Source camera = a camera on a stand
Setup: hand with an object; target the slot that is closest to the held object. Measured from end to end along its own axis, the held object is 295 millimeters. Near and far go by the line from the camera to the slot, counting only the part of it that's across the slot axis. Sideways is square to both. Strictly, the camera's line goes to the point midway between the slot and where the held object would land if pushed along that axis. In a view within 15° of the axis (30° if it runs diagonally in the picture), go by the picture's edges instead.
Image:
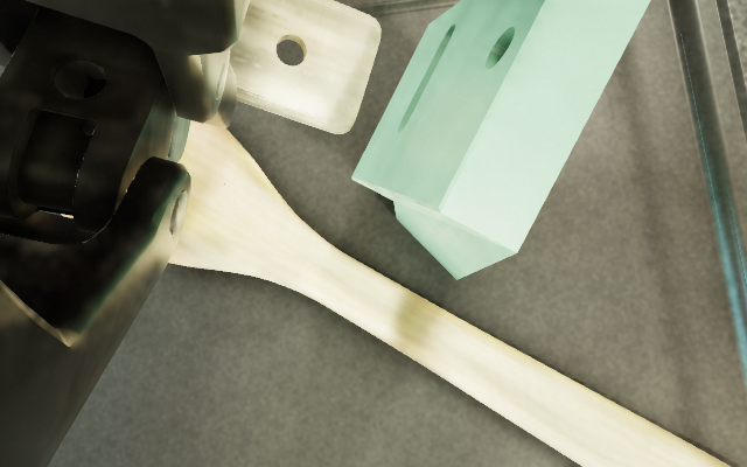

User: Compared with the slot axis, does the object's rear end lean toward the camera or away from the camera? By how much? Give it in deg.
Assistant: toward, 7°
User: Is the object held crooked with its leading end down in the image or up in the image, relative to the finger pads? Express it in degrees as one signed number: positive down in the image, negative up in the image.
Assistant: 1
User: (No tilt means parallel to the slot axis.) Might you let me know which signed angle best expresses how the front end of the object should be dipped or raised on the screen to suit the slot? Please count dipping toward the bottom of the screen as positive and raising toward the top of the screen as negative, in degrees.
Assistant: +8°
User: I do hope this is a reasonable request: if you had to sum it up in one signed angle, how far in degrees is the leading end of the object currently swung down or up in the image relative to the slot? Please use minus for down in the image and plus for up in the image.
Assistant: +8°
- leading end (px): (366, 80)
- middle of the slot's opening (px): (426, 78)
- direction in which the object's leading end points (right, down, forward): [0.91, 0.26, 0.32]
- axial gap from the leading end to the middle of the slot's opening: 12 mm
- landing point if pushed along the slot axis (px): (412, 107)
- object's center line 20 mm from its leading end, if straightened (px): (285, 34)
